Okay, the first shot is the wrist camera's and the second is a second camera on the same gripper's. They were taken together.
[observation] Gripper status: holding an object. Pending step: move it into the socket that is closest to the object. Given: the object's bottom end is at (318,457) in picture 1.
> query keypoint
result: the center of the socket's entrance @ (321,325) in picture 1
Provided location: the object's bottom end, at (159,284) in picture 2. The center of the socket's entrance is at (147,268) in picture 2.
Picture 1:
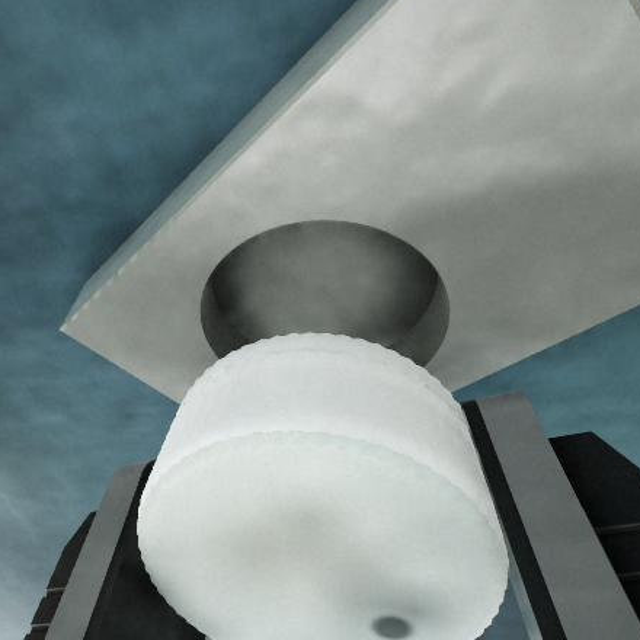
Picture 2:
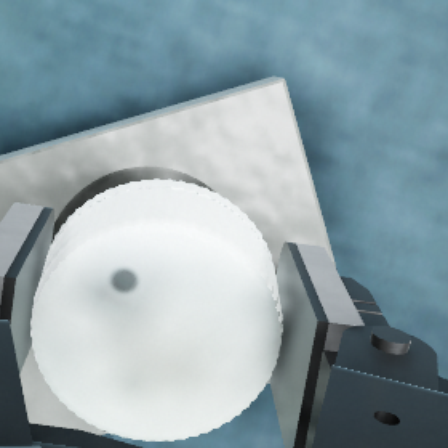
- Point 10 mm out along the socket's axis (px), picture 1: (321,369)
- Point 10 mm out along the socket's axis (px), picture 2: (148,281)
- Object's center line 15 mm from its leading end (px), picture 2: (156,329)
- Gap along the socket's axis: 23 mm
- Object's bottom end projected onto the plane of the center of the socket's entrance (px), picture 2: (156,255)
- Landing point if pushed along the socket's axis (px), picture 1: (318,338)

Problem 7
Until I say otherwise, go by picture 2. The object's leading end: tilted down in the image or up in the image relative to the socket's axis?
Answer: Up

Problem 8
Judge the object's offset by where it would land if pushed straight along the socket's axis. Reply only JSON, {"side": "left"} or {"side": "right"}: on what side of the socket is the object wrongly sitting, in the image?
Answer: {"side": "right"}

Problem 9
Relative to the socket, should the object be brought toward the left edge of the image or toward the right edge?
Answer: It should be brought toward the left edge.

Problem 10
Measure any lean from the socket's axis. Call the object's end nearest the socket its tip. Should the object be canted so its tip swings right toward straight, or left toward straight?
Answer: Left

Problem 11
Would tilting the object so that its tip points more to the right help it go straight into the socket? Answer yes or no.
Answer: no

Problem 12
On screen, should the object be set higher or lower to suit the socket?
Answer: lower

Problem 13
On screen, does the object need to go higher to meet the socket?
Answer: No
